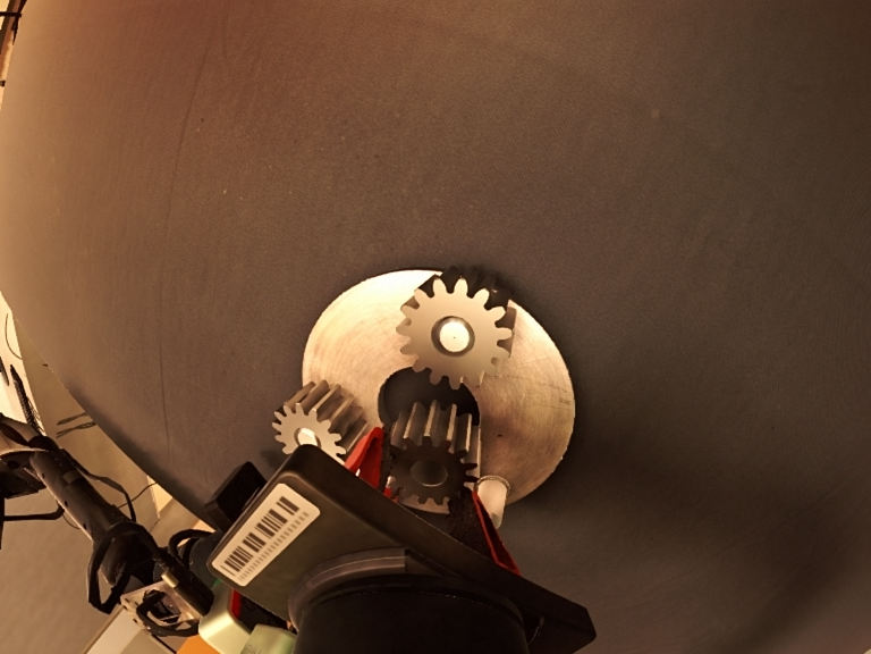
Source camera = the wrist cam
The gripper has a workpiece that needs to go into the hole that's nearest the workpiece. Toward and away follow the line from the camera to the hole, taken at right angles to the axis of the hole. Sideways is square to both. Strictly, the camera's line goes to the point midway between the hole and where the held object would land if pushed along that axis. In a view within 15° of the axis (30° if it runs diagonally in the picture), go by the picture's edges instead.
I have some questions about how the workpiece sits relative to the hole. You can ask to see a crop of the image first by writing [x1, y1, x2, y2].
[330, 280, 560, 510]
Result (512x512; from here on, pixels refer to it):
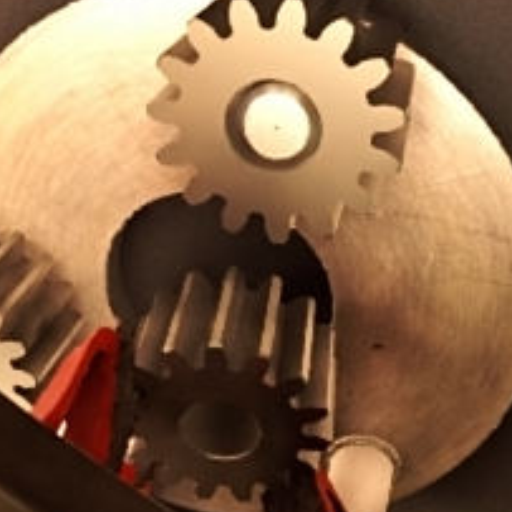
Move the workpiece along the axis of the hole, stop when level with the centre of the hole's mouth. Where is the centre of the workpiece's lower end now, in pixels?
(242,336)
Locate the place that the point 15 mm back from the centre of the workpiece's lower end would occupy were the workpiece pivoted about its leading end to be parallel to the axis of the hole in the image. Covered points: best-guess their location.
(218,392)
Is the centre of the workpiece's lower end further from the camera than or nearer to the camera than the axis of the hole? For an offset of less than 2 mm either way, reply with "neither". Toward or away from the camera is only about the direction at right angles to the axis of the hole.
Further
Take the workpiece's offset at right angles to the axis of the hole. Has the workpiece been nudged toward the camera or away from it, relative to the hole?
Away from it
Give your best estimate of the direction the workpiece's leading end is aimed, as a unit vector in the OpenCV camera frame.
[0.13, -0.38, 0.92]
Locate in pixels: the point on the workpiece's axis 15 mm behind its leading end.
(227,395)
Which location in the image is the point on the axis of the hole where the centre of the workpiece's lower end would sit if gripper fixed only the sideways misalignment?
(209,311)
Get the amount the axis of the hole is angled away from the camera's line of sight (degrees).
36°
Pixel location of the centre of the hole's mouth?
(215,299)
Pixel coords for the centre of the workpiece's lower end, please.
(236,348)
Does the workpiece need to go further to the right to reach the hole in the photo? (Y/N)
N
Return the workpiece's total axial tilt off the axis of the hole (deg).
7°
